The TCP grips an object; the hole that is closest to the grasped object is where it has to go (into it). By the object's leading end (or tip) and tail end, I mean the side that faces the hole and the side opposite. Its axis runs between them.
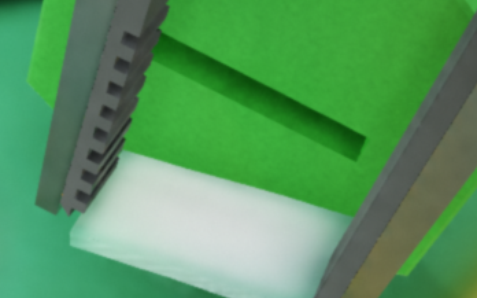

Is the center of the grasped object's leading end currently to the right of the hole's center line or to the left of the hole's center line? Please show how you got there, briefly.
Leading end at (236, 187), hole at (254, 95)
Gap along the axis ≈ 20.9 mm
Pushed straight in, it lands at (278, 106)
Its miss has a component of 26.7 px to the right
Scale that way ≈ 5.93 px/mm
Offset = 26.7 / 5.93 = 4.5 mm
Answer: right

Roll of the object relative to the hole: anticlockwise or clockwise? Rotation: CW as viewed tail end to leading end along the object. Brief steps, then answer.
Across its leading end, its midline runs from (125, 152) to (352, 223)
Matched to the hole, that would run from (128, 132) to (344, 241)
So it's rolled about 13° anticlockwise
Answer: anticlockwise

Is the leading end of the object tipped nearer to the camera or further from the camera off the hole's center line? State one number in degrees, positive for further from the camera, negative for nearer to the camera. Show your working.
Leading end at (236, 187)
20 mm back along its center line: (190, 275)
If it were straight, that would be at (189, 277)
The difference has a component of 1.5 px nearer to the camera
At about 4.21 px/mm, that's 1.5 / 4.21 = 0.4 mm
Its tail end leans asin(0.4 / 20) = 1° that way, so its leading end points further from the camera
Answer: 1

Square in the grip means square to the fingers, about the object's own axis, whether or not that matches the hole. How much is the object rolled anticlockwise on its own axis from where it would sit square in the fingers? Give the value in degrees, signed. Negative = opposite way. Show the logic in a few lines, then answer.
Across its leading end, its midline runs from (125, 152) to (352, 223)
Square in the fingers, that would run from (128, 134) to (345, 240)
So it's rolled about 12° anticlockwise
Answer: 12

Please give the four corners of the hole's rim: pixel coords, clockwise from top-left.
(150, 26), (371, 138), (355, 163), (140, 54)

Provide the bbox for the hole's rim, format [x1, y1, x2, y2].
[140, 26, 371, 163]

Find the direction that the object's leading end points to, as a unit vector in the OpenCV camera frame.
[0.37, -0.69, 0.62]

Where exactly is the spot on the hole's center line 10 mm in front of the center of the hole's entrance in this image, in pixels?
(233, 132)
